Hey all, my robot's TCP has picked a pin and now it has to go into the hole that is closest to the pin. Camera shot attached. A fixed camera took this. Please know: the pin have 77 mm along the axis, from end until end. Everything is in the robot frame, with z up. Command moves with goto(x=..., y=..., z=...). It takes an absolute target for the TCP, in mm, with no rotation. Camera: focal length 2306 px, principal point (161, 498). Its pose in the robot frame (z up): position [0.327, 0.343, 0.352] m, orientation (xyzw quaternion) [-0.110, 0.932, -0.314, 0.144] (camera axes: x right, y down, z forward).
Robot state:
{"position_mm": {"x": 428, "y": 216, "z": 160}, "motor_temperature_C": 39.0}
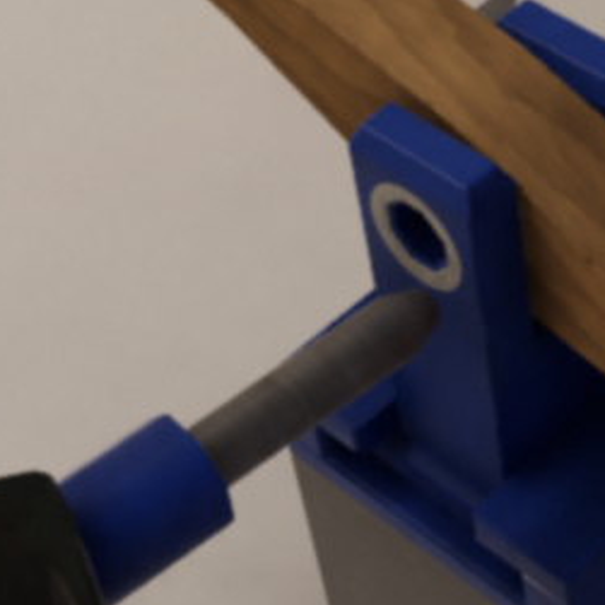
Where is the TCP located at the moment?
{"x": 428, "y": 216, "z": 160}
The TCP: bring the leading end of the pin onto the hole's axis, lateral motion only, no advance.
goto(x=434, y=212, z=162)
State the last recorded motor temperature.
39.0 C
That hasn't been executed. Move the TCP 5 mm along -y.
goto(x=428, y=211, z=160)
